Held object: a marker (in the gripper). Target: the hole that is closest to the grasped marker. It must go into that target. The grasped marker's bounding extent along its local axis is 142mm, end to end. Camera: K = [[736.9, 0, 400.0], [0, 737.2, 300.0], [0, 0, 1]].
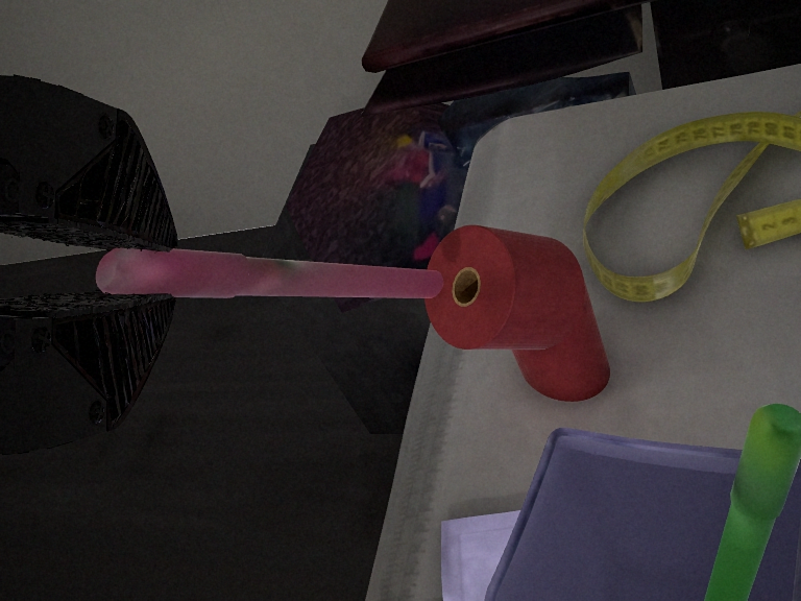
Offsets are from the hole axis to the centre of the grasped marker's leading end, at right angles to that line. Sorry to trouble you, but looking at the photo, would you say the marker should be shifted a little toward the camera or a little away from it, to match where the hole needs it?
toward

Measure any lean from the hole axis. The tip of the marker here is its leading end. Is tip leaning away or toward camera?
away

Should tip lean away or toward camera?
toward
